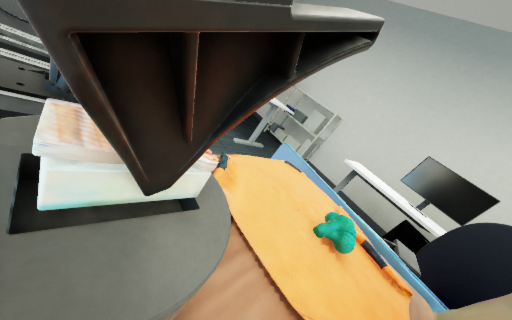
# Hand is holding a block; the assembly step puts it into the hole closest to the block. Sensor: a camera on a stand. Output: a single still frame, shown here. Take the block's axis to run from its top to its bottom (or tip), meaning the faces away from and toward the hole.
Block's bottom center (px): (131,177)
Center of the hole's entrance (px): (126,185)
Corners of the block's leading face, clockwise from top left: (41,150), (178,161), (197,197), (36,212)
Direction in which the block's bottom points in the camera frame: [-0.54, 0.75, 0.37]
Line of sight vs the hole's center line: 46 degrees
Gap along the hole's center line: 1 mm
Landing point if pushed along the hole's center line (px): (131,179)
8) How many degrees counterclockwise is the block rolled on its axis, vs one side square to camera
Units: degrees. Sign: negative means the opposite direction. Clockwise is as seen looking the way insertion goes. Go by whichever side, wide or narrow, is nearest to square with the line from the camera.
23
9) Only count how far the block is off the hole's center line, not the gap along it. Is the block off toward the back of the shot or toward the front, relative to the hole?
Toward the back
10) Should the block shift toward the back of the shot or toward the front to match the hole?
Toward the front
